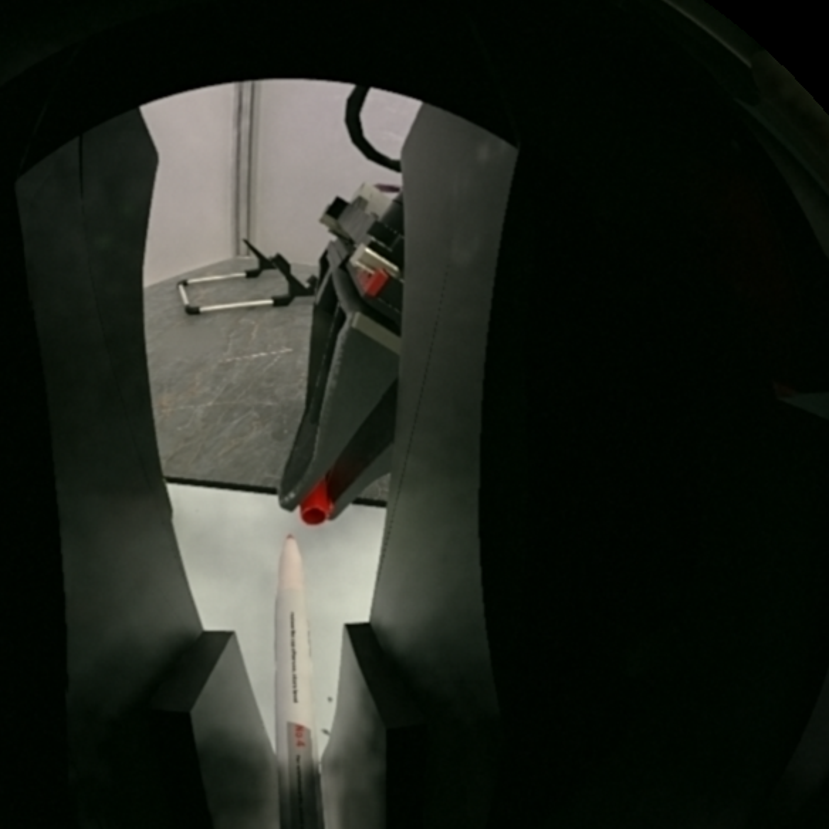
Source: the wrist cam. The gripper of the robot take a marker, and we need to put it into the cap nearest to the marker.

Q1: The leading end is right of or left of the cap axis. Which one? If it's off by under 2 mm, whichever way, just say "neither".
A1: Left
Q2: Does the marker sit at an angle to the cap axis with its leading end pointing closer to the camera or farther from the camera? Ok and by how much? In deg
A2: 11 degrees farther
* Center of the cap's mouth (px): (314, 516)
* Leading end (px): (290, 535)
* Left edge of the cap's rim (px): (302, 516)
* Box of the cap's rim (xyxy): [302, 508, 325, 524]
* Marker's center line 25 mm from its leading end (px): (290, 582)
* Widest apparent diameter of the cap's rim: 23 px
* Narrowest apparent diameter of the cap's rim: 16 px
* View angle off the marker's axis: 37 degrees
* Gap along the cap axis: 7.3 mm
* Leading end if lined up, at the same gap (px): (315, 530)
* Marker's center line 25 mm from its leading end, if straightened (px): (291, 592)
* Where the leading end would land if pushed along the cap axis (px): (289, 521)
